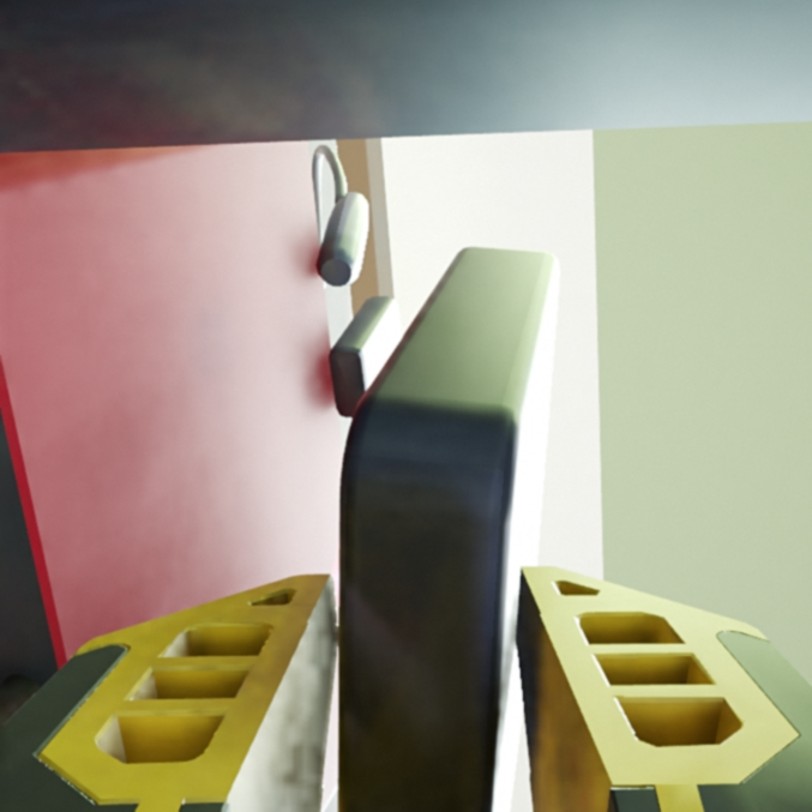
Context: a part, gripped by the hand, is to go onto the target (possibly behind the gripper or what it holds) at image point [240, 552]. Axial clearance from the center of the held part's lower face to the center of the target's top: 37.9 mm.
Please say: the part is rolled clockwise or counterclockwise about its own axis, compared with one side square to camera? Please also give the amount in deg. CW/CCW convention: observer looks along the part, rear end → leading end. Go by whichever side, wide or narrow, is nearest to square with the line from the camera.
32° counterclockwise

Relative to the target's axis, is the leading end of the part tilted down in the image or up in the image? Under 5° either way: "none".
none

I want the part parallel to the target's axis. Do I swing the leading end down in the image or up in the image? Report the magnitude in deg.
0°

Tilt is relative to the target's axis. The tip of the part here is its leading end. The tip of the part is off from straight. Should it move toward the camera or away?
away

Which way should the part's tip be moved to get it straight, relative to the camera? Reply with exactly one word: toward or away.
away

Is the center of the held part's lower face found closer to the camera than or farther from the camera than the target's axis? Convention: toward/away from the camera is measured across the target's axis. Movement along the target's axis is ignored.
Closer

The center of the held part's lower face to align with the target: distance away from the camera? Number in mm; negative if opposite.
6

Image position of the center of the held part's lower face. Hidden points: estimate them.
[408, 578]

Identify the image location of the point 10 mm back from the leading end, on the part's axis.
[463, 585]

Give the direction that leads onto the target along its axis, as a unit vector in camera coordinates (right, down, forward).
[-0.95, -0.03, 0.31]

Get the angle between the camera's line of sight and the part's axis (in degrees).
81

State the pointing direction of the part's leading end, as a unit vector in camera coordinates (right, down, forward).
[-0.99, -0.09, 0.12]

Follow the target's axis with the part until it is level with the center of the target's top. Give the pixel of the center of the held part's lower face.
[224, 558]
